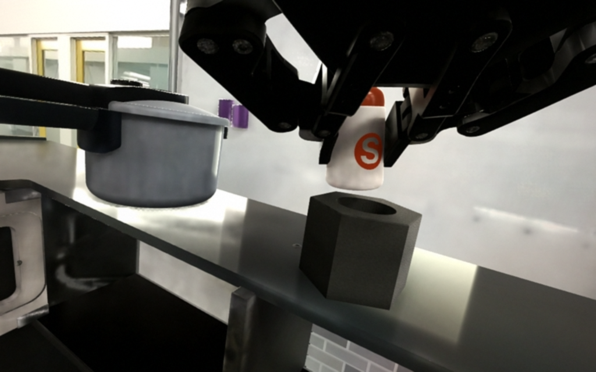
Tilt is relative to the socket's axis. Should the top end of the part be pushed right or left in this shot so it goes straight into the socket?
Right.

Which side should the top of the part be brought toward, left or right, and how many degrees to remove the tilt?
Right, 7°

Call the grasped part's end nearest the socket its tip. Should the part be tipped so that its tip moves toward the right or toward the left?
Its tip should move toward the left.

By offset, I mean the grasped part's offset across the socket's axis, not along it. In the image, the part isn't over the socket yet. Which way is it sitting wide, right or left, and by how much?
Left, 9.6 mm

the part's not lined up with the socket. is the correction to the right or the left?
to the right

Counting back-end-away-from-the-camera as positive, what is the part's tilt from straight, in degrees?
-5 degrees
